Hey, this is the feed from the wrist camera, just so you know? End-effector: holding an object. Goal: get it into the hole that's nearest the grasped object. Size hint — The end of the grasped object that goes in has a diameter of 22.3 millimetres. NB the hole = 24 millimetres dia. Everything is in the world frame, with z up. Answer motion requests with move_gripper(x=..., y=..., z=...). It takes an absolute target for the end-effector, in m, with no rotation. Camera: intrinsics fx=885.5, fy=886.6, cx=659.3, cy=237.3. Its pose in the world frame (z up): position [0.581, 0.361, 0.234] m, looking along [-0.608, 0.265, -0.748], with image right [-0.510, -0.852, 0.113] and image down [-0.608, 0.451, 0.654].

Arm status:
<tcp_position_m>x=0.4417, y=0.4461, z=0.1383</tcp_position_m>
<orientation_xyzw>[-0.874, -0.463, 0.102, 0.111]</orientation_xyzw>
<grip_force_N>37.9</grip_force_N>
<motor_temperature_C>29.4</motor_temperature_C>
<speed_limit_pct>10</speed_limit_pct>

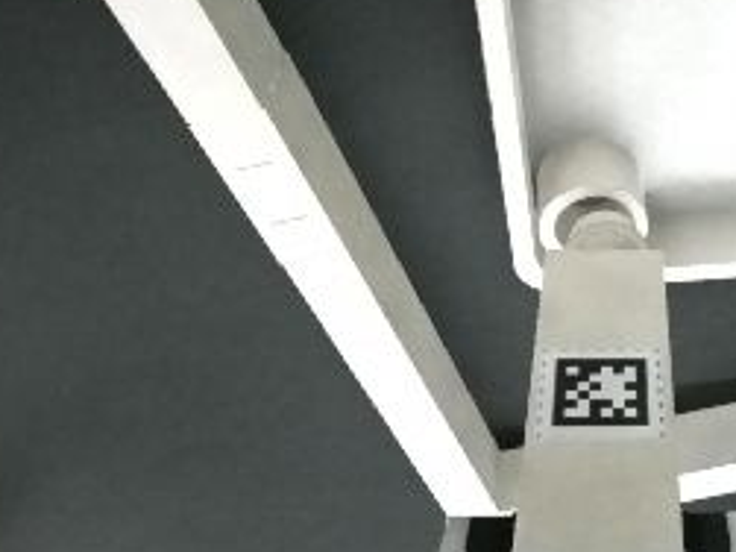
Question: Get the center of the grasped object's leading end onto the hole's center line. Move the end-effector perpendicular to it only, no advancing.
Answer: move_gripper(x=0.4398, y=0.4502, z=0.1383)

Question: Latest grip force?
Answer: 37.9 N
